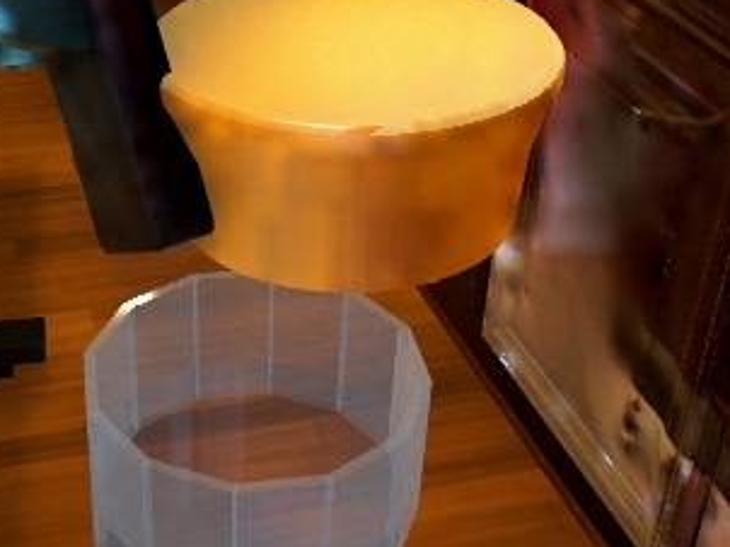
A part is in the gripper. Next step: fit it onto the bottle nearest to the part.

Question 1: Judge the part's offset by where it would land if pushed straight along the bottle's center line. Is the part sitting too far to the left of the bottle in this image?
No
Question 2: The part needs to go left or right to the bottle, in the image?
Left
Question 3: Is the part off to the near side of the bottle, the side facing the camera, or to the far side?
far
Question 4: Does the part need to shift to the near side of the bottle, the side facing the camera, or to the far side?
near
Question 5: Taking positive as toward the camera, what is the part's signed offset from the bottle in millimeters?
-27.6 mm
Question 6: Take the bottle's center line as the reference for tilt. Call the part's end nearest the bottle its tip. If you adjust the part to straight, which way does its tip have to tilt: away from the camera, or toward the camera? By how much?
Away from the camera, 2 degrees
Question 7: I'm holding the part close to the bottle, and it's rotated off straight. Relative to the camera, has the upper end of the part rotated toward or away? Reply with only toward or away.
away
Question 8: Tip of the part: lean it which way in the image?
Left
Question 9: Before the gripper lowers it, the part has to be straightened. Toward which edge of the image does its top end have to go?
Right
